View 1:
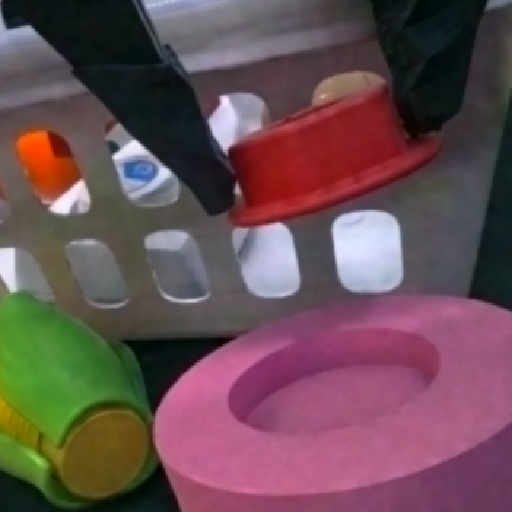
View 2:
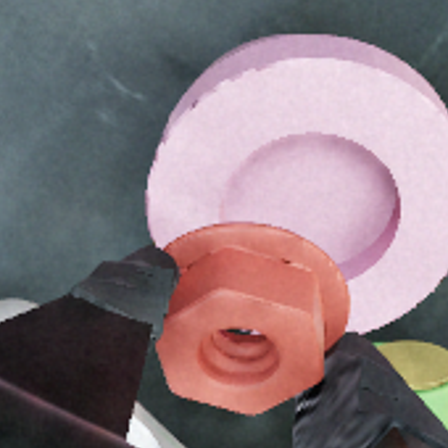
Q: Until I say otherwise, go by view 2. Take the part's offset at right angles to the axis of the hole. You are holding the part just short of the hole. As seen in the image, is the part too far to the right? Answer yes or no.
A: No
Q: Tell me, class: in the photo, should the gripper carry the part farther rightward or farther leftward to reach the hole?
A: It should carry it farther rightward.
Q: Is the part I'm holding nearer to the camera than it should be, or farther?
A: It's nearer than it should be.
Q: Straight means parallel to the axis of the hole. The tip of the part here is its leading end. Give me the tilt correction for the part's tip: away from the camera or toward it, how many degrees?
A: Away from the camera, 4.8°
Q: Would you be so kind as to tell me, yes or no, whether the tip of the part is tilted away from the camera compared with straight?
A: No
